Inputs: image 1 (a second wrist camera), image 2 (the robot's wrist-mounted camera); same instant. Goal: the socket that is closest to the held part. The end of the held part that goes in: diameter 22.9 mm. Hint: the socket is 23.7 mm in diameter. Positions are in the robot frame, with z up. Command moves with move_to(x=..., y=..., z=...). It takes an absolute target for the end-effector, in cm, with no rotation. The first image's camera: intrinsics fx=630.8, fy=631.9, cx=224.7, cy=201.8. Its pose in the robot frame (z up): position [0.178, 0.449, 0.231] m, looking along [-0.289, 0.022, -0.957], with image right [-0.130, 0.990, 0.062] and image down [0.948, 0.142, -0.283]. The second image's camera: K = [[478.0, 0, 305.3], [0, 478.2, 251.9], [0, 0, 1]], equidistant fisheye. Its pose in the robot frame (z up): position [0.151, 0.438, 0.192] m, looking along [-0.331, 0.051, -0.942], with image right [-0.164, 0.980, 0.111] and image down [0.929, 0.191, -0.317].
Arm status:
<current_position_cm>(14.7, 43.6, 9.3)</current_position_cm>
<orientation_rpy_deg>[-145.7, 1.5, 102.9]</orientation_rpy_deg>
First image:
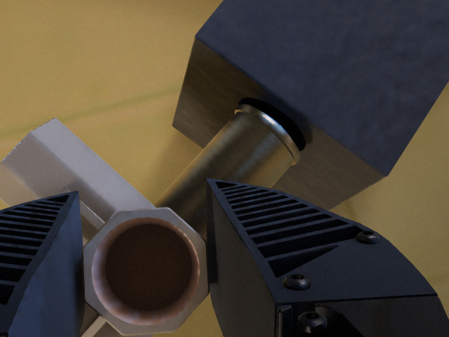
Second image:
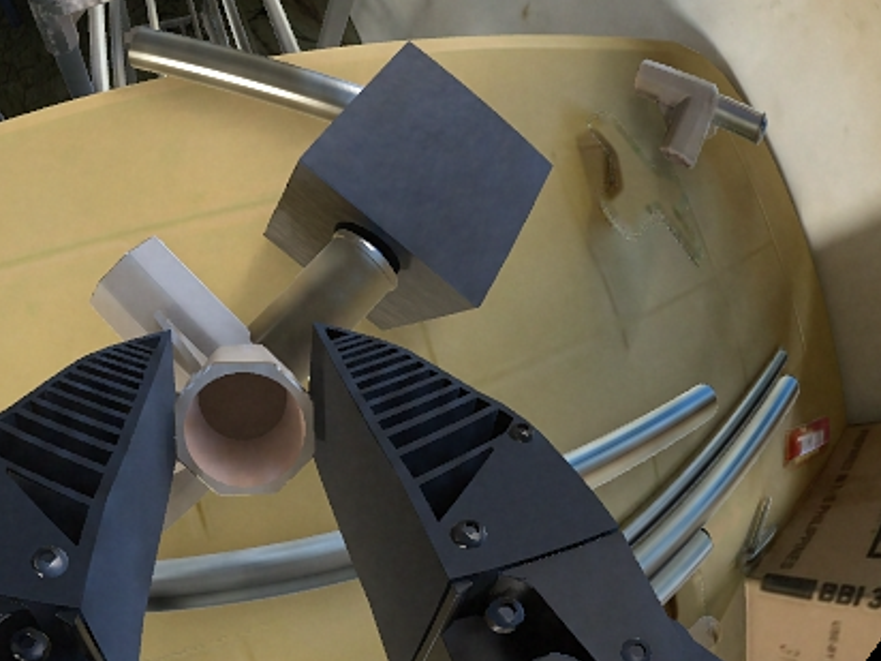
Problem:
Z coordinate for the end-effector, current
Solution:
9.3 cm

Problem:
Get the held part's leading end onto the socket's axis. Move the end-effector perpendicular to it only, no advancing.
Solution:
move_to(x=14.6, y=43.4, z=8.5)
